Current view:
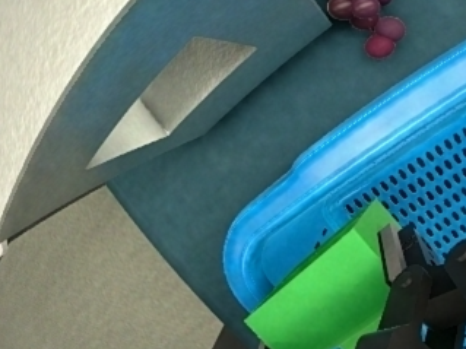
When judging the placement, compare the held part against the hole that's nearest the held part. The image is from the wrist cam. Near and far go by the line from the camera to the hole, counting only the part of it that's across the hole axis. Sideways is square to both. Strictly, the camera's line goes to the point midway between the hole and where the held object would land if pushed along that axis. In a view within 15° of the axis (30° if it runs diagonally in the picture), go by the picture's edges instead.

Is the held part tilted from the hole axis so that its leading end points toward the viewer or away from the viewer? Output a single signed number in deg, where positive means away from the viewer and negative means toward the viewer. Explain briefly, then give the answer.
If it were straight, the held part would be seen about 107° from end-on
It's seen about 93° from end-on
Its back end leans 107 - 93 = 14° toward the viewer, so its leading end points away from the viewer
Answer: 14
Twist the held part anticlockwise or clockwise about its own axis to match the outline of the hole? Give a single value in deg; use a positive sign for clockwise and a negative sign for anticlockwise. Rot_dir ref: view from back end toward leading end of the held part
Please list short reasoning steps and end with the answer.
Across its leading end, its midline runs from [271, 291] to [367, 209]
Matched to the hole, that would run from [271, 291] to [367, 209]
So it's rolled about 0°
Answer: 0
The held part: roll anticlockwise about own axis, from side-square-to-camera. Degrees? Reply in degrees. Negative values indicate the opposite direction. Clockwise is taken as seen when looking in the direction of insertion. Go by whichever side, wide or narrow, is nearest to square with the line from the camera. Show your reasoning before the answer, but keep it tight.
Across its leading end, its midline runs from [271, 291] to [367, 209]
Square to the camera, that would run from [264, 299] to [366, 208]
So it's rolled about 24° anticlockwise
Answer: 24
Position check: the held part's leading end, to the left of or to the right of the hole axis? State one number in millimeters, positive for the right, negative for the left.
3.0
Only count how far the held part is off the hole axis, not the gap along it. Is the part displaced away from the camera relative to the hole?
Yes
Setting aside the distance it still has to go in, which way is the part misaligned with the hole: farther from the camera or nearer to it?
Farther
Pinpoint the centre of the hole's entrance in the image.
[176, 99]
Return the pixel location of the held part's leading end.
[315, 253]
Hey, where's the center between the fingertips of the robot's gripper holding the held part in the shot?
[339, 291]
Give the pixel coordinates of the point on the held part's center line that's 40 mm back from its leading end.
[373, 317]
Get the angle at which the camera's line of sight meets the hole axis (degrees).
74°
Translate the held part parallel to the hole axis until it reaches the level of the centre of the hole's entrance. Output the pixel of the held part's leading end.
[186, 99]
